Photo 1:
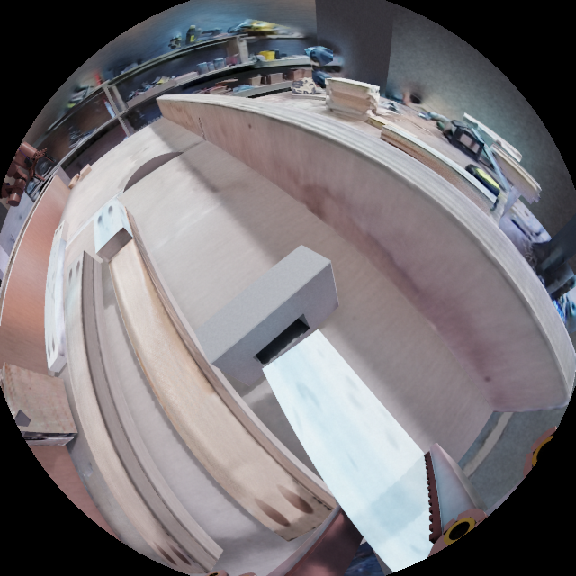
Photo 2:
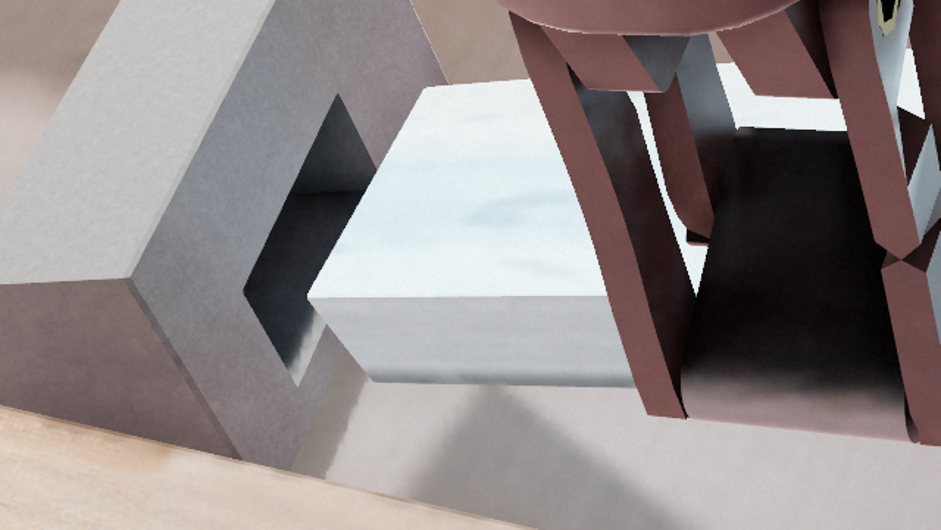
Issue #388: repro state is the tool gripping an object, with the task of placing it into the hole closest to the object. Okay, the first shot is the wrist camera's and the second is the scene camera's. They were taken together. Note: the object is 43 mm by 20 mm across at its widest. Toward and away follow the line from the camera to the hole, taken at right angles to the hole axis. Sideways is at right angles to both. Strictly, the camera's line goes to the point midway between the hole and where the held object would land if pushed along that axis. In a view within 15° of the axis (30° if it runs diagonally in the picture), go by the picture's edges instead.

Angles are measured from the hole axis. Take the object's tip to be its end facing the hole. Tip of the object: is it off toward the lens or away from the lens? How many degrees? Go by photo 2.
Away from the lens, 12°
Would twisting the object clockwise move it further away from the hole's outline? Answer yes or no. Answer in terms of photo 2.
No
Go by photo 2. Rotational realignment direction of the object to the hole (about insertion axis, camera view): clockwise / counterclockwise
clockwise
